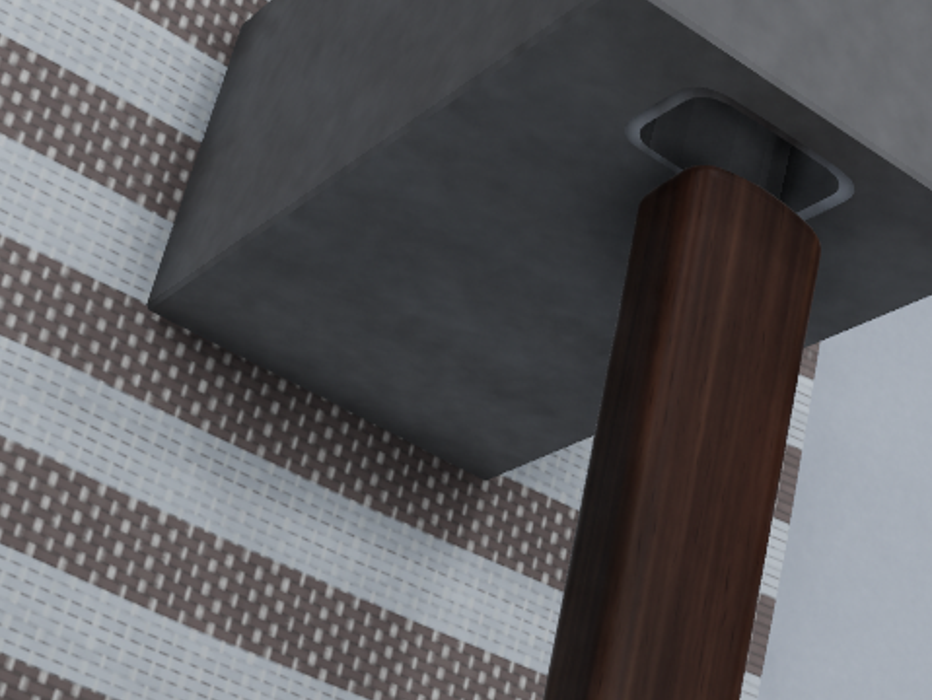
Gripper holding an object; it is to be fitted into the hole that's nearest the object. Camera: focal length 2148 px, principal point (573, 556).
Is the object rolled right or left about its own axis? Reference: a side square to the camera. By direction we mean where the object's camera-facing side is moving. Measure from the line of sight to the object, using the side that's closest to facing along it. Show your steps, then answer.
Across its leading end, its midline runs from (671, 166) to (795, 245)
Square to the camera, that would run from (654, 191) to (815, 221)
So it's rolled about 34° right
Answer: Right
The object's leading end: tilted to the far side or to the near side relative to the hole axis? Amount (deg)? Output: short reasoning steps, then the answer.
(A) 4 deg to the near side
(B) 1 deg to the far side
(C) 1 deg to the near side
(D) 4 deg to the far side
Leading end at (734, 206)
30 mm back along its center line: (680, 491)
If it were straight, that would be at (668, 500)
The difference has a component of 10.0 px to the near side
At about 4.94 px/mm, that's 10.0 / 4.94 = 2.0 mm
Its back end leans asin(2.0 / 30) = 4° that way, so its leading end points to the far side
Answer: D
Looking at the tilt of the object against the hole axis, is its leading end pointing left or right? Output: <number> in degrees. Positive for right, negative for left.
-2
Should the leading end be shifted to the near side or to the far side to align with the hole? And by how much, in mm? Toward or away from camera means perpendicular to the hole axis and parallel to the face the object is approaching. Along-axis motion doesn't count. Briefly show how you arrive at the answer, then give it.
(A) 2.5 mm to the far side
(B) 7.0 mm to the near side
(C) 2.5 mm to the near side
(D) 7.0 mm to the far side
Leading end at (734, 206), hole at (739, 159)
Gap along the axis ≈ 3.3 mm
Pushed straight in, it lands at (741, 176)
Its miss has a component of 15.5 px to the far side
Scale that way ≈ 6.21 px/mm
Offset = 15.5 / 6.21 = 2.5 mm
Answer: C
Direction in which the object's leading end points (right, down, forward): [0.19, -0.88, 0.45]
